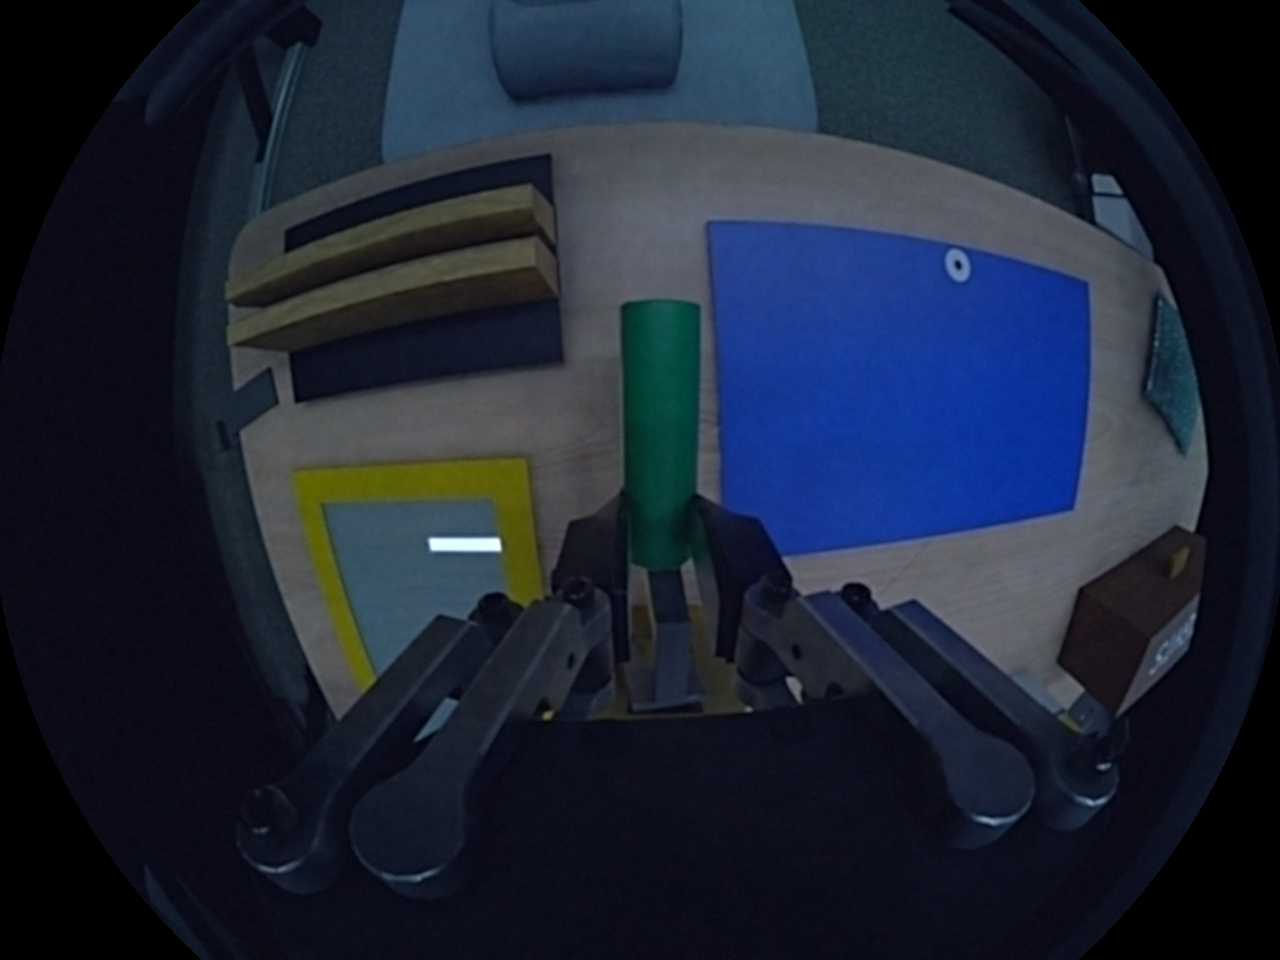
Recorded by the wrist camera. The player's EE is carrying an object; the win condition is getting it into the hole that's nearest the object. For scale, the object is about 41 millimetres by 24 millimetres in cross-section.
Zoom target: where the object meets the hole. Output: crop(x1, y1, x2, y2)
crop(450, 260, 1040, 850)
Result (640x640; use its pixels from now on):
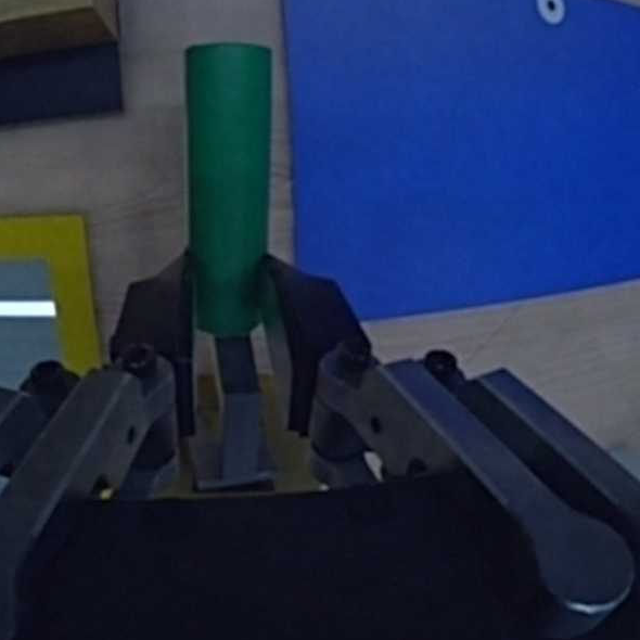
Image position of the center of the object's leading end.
(224, 439)
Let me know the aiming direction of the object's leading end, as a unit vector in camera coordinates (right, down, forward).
[0.00, 0.95, 0.31]
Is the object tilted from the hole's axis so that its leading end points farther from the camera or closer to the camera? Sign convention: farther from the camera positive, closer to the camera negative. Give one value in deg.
2
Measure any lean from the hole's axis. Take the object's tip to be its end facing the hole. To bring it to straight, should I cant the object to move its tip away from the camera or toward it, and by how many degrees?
Tip toward the camera, 2°
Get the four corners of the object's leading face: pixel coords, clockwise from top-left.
(177, 405), (244, 397), (279, 477), (197, 490)
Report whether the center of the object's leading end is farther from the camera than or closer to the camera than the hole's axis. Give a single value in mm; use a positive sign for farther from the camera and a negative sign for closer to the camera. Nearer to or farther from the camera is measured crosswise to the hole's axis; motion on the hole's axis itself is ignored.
-3
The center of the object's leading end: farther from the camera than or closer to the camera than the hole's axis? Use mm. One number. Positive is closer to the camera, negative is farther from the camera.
3
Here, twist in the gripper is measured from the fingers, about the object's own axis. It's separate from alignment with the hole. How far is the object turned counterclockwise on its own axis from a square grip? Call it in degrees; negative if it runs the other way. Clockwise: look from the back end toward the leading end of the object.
10
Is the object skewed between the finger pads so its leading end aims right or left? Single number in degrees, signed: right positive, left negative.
0
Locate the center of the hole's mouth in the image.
(229, 448)
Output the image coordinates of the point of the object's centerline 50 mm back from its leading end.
(226, 298)
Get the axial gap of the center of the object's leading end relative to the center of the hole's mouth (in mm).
7 mm
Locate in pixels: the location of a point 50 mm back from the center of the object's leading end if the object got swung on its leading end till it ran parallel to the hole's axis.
(227, 295)
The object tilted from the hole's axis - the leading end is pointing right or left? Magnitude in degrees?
0 deg
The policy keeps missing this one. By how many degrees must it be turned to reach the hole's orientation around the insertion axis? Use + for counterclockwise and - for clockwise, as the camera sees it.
-10°
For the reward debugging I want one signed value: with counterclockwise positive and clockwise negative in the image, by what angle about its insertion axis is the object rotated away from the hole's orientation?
10°
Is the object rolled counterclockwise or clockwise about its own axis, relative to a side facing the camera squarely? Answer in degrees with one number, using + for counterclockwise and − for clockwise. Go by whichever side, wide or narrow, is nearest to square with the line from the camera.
13
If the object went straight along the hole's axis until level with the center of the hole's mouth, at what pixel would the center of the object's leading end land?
(223, 455)
